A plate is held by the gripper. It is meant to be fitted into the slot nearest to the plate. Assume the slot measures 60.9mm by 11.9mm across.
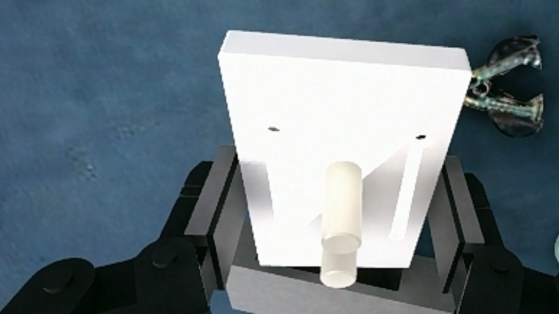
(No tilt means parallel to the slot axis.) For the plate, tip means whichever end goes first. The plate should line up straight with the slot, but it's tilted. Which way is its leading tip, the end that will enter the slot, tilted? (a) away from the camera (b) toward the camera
a
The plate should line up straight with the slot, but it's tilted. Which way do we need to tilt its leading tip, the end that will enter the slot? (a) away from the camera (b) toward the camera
b
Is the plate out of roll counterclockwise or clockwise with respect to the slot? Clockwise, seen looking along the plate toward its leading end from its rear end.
Counterclockwise
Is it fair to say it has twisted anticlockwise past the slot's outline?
Yes
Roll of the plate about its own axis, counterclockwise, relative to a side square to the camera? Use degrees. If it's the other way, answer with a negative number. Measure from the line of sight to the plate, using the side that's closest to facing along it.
1
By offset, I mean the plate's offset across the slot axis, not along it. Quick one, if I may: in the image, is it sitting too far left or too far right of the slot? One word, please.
right
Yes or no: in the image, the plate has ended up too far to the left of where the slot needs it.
No
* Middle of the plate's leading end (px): (336, 255)
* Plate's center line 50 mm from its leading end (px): (341, 178)
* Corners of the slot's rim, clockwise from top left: (265, 236), (404, 266), (400, 291), (253, 260)
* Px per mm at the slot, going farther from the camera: 2.1
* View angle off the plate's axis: 29 degrees
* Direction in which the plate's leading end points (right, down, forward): [-0.12, 0.69, 0.72]
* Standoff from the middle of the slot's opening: 5.6 mm
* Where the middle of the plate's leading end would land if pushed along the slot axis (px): (336, 263)
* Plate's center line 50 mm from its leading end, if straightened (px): (339, 168)
